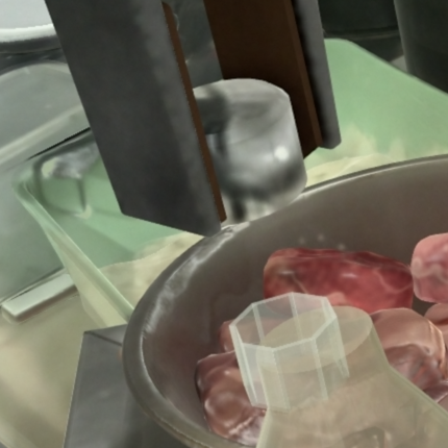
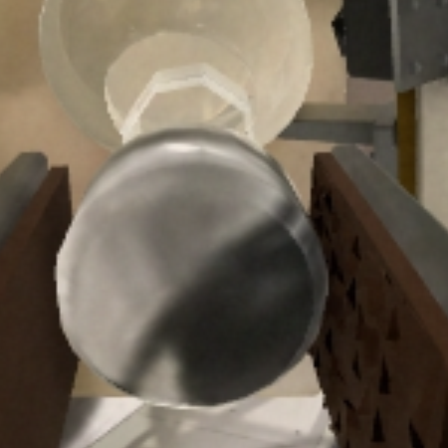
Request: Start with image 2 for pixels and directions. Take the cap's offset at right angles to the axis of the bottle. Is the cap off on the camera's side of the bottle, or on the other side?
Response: the other side
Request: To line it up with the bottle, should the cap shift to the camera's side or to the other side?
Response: the camera's side
